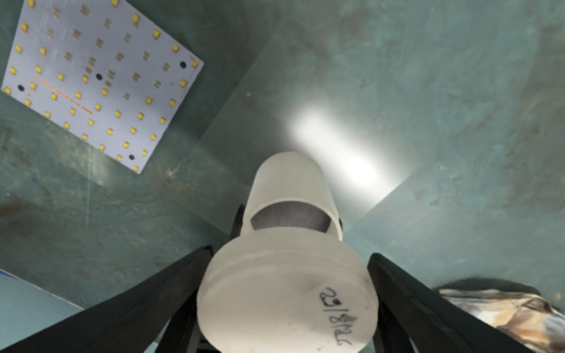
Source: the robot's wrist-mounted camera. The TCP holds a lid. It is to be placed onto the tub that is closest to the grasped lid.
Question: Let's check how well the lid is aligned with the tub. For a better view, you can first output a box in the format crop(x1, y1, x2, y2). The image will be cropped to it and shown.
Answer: crop(150, 83, 420, 353)
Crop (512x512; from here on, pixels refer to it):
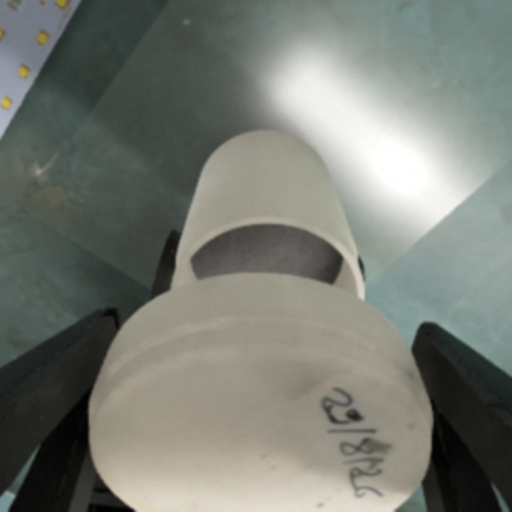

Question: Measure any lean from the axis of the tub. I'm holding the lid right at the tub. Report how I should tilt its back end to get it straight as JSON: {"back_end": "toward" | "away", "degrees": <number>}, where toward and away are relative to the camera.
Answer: {"back_end": "toward", "degrees": 5}

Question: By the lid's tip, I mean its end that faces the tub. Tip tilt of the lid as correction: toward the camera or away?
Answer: As correction, the tip should be tilted 5° away from the camera.

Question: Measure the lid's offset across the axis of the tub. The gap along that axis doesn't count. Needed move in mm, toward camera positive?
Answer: -4.5 mm

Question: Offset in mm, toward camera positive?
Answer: 4.5 mm

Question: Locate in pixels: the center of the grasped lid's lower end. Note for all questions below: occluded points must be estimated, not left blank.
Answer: [259, 386]

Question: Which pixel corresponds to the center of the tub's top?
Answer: [267, 301]

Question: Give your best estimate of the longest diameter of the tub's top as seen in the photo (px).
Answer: 194 px

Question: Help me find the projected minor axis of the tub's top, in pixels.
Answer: 153 px

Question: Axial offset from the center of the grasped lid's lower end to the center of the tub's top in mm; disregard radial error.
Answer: 31.9 mm

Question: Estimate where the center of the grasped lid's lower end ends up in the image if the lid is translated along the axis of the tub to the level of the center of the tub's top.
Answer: [259, 288]

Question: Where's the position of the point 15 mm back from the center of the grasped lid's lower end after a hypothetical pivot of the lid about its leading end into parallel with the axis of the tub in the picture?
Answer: [259, 458]
